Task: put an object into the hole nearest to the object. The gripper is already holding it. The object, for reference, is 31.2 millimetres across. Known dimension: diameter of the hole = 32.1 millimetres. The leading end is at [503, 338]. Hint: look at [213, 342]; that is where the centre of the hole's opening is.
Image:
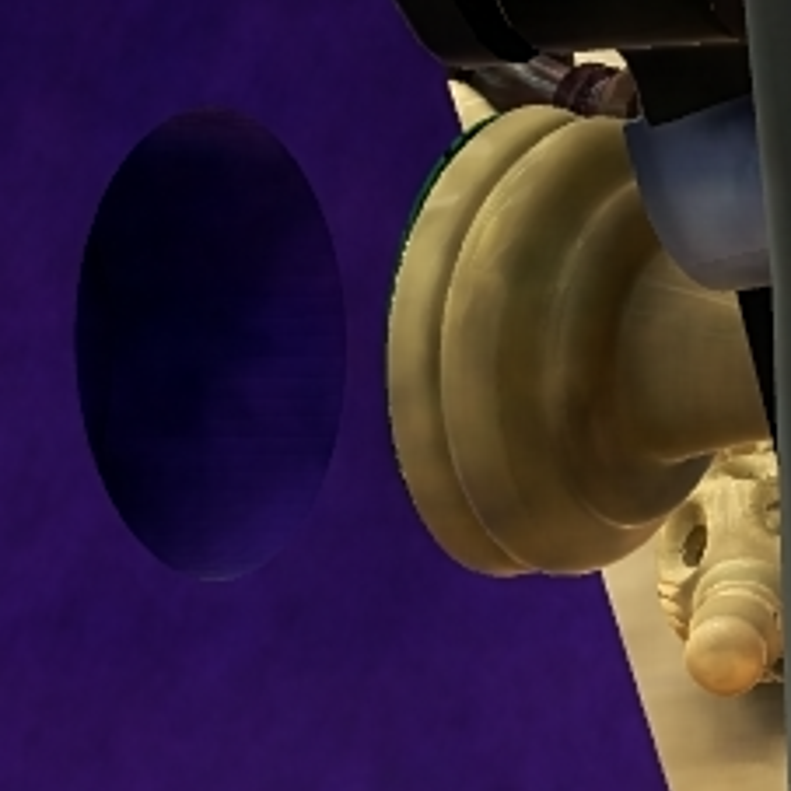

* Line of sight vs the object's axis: 59 degrees
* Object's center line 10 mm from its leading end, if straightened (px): [631, 335]
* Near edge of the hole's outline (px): [74, 345]
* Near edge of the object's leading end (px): [378, 342]
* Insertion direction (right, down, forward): [-0.83, 0.01, 0.56]
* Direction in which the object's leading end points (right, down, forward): [-0.85, -0.08, 0.53]
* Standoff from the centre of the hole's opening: 23.2 mm
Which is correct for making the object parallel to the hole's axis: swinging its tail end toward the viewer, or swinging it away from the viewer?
Toward
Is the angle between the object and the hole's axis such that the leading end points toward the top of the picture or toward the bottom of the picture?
Up
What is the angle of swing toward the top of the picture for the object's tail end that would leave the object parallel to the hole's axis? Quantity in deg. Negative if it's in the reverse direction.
5
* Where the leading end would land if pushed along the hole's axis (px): [213, 345]
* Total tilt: 5 degrees
